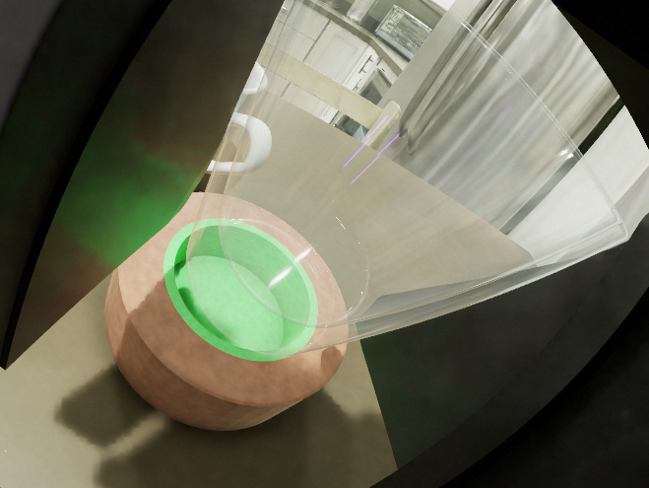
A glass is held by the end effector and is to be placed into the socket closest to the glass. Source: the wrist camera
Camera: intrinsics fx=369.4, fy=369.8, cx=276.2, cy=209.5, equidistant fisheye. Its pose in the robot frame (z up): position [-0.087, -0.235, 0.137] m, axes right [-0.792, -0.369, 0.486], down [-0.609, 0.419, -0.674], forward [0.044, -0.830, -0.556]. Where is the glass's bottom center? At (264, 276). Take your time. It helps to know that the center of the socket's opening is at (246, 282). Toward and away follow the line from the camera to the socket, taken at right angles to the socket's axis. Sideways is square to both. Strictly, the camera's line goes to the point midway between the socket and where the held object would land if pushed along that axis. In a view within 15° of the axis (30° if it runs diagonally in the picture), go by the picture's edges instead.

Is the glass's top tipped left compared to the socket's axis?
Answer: No

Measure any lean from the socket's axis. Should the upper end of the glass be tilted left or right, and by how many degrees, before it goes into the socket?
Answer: Left, 5 degrees

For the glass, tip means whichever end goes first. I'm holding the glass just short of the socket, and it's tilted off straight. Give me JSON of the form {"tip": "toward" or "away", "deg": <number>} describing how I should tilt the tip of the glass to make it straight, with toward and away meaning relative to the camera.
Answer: {"tip": "toward", "deg": 7}

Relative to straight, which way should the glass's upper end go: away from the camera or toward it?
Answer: Its upper end should go away from the camera.

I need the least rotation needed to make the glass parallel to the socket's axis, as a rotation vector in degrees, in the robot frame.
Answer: [7, 5, 0]

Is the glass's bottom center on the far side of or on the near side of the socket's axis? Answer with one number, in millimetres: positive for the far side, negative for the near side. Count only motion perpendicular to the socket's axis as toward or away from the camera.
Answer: -20.0

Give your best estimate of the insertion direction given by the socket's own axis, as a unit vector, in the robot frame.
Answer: [0.00, 0.00, -1.00]

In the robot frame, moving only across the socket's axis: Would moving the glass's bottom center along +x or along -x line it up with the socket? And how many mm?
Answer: 2.9 mm +x

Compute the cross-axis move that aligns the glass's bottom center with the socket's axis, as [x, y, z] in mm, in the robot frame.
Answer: [2.9, -20.2, 0.0]

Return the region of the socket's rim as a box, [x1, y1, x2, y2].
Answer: [174, 225, 309, 350]

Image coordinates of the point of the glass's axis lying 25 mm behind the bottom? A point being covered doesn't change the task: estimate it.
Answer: (313, 231)

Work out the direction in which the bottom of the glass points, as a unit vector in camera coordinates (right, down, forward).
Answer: [-0.51, 0.57, 0.65]

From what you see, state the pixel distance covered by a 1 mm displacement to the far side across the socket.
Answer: 1.8

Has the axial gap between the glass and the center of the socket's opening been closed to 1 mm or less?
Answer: No

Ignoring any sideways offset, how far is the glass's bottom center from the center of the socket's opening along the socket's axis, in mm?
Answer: 27.3 mm

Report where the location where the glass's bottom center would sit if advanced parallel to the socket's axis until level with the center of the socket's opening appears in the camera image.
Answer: (228, 320)

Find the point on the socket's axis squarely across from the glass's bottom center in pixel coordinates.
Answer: (281, 237)

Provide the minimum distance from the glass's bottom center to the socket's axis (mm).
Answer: 20.4
